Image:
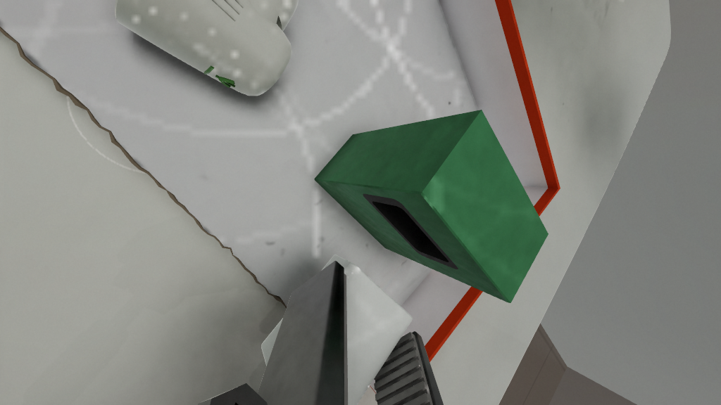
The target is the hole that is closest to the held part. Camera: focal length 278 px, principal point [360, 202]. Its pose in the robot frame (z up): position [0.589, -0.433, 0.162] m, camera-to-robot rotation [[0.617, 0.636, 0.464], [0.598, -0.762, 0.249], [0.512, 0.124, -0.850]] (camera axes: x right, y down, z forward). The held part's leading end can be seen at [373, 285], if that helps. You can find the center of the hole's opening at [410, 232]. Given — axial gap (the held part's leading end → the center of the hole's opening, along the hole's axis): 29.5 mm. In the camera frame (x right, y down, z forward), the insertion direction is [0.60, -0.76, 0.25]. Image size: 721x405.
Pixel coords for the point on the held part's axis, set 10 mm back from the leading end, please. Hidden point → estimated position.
[360, 304]
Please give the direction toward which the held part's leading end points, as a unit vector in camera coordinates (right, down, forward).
[0.61, -0.74, 0.29]
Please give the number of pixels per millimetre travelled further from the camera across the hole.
0.6
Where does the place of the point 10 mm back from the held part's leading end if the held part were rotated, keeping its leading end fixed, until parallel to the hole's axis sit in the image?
[360, 304]
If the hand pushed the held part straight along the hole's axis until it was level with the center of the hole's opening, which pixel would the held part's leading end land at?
[410, 233]
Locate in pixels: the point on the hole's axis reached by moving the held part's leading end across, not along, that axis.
[373, 284]
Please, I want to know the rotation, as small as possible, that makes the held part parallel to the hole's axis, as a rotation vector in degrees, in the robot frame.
[1, 0, 3]
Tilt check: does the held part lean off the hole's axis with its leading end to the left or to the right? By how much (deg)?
1° right
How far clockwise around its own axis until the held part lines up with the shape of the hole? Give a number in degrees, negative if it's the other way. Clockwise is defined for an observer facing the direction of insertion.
6
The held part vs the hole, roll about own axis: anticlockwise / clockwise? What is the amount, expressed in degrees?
6° anticlockwise
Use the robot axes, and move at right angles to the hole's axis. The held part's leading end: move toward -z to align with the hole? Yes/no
no
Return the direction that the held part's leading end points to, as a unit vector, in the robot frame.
[0.04, 1.00, -0.02]
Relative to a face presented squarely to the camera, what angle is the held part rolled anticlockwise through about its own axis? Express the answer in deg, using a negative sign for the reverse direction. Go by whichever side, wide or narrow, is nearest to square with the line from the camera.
-34
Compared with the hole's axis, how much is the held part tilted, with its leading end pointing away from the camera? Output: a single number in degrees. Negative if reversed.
3
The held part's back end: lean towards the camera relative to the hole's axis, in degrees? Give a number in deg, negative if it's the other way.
3
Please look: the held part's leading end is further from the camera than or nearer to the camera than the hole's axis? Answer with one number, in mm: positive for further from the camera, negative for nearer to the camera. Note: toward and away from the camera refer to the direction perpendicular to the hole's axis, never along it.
2
